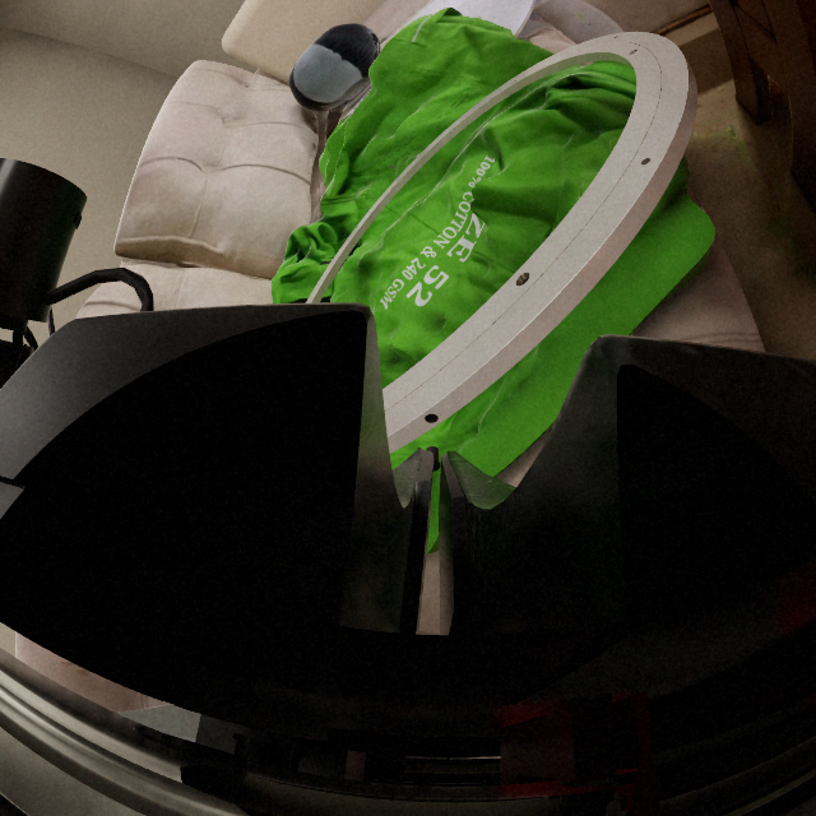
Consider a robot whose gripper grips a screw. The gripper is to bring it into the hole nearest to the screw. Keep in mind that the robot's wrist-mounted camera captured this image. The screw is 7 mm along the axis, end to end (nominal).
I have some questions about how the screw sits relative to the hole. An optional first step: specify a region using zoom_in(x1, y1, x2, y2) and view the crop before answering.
zoom_in(360, 370, 490, 500)
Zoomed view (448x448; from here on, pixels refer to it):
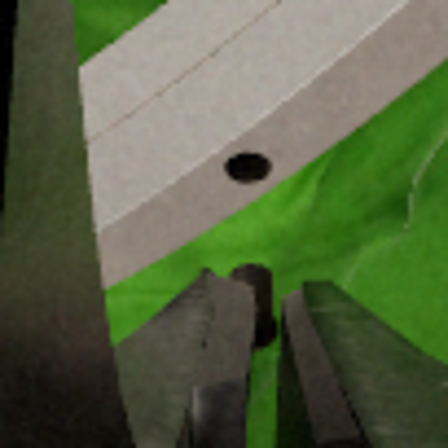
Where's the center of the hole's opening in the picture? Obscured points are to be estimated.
(248, 167)
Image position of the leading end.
(250, 276)
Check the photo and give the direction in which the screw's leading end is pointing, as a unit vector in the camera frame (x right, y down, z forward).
[0.02, -0.75, 0.66]
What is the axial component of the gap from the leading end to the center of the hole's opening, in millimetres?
8.4
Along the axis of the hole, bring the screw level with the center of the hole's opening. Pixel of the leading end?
(249, 209)
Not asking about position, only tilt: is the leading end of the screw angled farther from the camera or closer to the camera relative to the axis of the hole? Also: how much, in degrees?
Unclear from this view: probably between 10.0 deg closer and 22.0 deg farther. I'd look again from closer, or from another side.
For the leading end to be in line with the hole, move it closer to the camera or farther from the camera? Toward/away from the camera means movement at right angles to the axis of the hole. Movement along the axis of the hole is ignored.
closer
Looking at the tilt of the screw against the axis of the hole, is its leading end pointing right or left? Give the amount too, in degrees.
Hard to tell from this view: somewhere between 7.0 deg left and 25.0 deg right. I'd look again from closer, or from another side.
